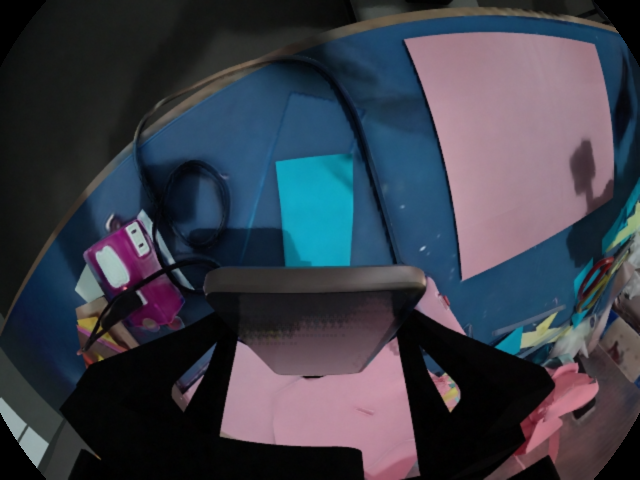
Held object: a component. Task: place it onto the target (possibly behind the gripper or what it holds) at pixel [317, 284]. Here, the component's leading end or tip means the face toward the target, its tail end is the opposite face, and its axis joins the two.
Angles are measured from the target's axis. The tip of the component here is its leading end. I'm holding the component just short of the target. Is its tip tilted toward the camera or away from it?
Toward the camera.
